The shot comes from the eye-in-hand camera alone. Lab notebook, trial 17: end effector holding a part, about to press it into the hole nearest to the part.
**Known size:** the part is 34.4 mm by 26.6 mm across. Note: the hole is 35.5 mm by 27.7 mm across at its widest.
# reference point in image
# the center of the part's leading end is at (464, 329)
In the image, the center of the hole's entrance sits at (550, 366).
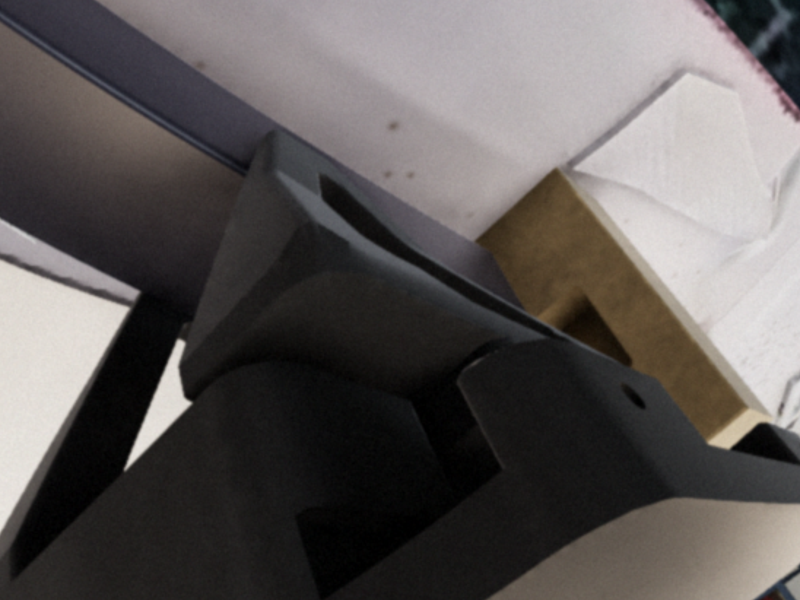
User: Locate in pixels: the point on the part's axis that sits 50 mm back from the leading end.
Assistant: (310, 257)
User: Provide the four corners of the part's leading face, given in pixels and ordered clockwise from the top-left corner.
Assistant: (403, 333), (492, 251), (535, 323), (435, 409)
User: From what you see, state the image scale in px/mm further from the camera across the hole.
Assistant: 3.4
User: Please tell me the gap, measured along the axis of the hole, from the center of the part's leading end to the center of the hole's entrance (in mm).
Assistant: 13 mm
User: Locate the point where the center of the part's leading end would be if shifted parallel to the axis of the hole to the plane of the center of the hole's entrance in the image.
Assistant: (493, 341)
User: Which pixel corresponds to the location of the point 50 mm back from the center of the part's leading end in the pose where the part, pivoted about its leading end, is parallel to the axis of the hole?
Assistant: (323, 267)
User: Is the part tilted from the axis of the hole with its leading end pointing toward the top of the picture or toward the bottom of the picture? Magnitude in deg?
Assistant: down, 1°
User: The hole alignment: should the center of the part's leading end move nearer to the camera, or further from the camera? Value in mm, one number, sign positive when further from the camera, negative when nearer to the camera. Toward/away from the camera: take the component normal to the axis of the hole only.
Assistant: -19
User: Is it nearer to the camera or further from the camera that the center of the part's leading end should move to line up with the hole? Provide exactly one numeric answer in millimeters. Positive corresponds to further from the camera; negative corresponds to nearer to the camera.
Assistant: -19
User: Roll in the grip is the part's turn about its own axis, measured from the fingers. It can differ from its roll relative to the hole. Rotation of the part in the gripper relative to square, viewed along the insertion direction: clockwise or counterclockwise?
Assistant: Clockwise
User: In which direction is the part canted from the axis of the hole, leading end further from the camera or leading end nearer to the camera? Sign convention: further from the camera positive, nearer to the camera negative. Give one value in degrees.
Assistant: -6
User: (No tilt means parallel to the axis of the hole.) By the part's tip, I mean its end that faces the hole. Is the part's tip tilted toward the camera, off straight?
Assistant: Yes.
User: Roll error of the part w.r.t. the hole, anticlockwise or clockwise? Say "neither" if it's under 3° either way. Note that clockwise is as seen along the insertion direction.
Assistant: neither
